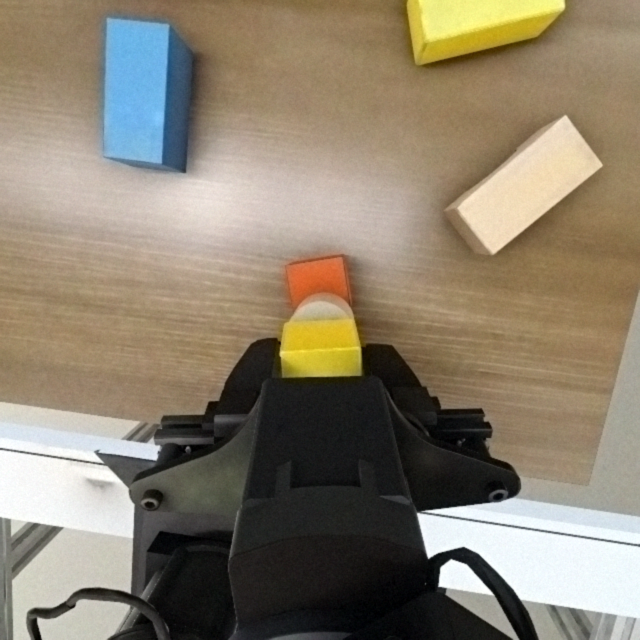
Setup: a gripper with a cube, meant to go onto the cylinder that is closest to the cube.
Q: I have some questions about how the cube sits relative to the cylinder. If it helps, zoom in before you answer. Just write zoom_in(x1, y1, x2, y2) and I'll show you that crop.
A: zoom_in(240, 290, 400, 450)
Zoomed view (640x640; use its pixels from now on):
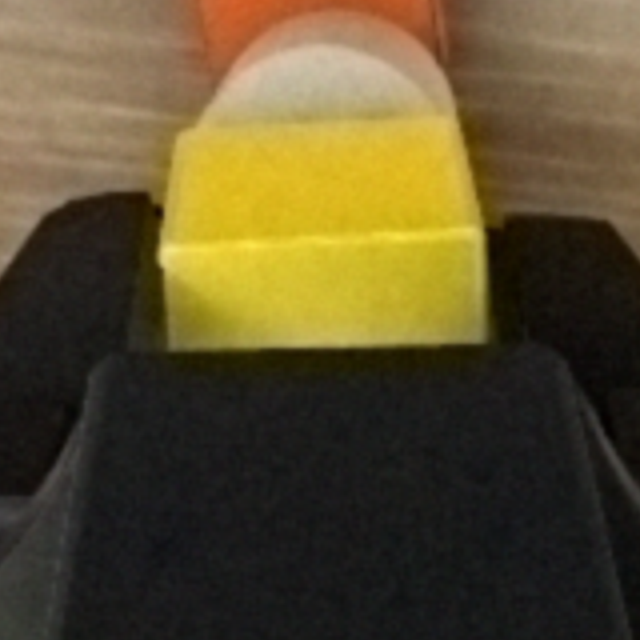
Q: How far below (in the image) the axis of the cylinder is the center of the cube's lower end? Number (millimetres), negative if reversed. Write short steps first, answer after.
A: Leading end at (324, 247), cylinder at (321, 181)
Gap along the axis ≈ 4.1 mm
Pushed straight on, it lands at (326, 238)
Its miss has a component of 56.3 px down in the image
Scale that way ≈ 8.96 px/mm
Offset = 56.3 / 8.96 = 6.3 mm
Answer: 6.3
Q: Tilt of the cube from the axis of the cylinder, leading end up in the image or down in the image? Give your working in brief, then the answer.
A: Leading end at (324, 247)
20 mm back along its center line: (326, 335)
If it were straight, that would be at (310, 302)
The difference has a component of 34.2 px down in the image
At about 10.05 px/mm, that's 34.2 / 10.05 = 3.4 mm
Its back end leans asin(3.4 / 20) = 10° that way, so its leading end points up in the image
Answer: Up
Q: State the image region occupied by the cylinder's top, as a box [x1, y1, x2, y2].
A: [185, 46, 458, 313]
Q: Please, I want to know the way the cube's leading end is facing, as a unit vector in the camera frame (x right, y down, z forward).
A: [-0.01, -0.35, 0.94]
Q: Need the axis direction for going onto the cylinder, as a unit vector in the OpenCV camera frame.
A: [0.07, -0.19, 0.98]
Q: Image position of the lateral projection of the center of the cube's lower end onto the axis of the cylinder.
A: (318, 190)
